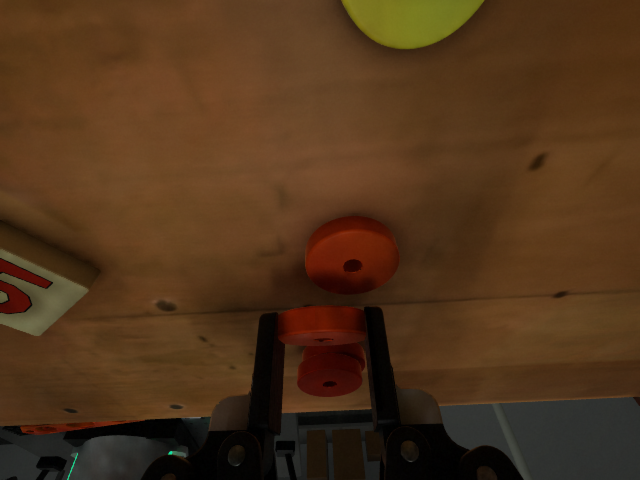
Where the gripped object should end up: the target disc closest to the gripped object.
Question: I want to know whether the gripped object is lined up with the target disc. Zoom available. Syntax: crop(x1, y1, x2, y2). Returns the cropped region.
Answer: crop(230, 190, 450, 410)
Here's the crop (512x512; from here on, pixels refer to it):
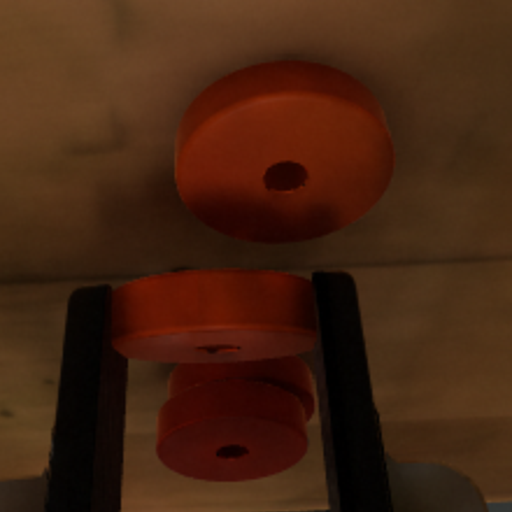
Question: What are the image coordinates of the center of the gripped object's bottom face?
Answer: (214, 293)
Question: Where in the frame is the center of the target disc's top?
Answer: (285, 177)
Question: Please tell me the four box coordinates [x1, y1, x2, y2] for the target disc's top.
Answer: [174, 94, 396, 246]
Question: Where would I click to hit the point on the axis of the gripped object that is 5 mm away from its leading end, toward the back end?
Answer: (215, 323)
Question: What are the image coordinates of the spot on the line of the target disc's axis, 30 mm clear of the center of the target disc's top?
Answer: (307, 334)
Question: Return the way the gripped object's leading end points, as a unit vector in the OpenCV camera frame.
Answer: [-0.03, -0.90, 0.44]
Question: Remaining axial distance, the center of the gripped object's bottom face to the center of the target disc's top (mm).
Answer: 12.6 mm
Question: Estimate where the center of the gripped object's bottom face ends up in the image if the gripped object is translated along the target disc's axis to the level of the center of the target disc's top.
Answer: (212, 235)
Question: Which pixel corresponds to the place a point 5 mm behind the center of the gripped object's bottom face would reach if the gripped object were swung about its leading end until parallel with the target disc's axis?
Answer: (215, 319)
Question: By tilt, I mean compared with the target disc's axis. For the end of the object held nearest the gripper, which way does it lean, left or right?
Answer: left
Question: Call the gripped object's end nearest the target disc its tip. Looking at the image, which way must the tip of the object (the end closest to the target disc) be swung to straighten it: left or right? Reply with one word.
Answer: left
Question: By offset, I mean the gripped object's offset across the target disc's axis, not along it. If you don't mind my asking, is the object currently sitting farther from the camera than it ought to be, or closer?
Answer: farther
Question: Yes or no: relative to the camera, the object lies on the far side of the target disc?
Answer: Yes
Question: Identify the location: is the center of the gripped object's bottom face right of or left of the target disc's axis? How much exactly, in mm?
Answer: Left, 13.7 mm
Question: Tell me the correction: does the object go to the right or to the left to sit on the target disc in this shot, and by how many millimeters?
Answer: To the right, 13.7 millimeters
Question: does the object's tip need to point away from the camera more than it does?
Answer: yes
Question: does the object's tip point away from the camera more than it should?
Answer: no
